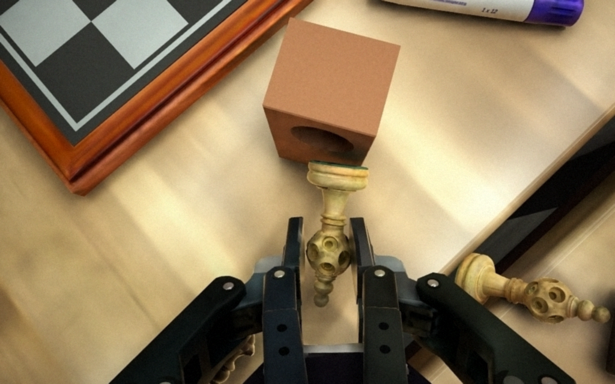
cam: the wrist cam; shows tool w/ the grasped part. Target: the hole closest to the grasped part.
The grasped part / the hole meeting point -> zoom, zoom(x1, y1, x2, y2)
zoom(190, 80, 480, 370)
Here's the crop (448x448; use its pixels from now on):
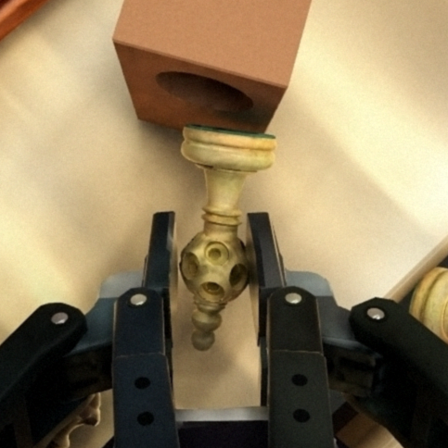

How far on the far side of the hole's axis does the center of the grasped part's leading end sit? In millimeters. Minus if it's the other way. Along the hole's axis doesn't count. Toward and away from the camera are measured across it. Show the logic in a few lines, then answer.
Leading end at [230, 129], hole at [203, 92]
Gap along the axis ≈ 5.2 mm
Pushed straight in, it lands at [235, 112]
Its miss has a component of 10.8 px farther from the camera
Scale that way ≈ 0.92 px/mm
Offset = 10.8 / 0.92 = 11.7 mm
Answer: 11.7

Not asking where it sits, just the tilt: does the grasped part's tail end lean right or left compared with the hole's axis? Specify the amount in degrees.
Right, 9°

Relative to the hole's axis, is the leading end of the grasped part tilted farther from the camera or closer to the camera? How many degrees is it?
Closer, 14°

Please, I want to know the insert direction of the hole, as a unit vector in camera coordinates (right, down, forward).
[0.28, -0.95, 0.15]

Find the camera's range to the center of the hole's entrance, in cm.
19.1 cm

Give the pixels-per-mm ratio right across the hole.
3.6

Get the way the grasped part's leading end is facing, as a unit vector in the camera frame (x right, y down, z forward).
[0.12, -0.99, -0.09]
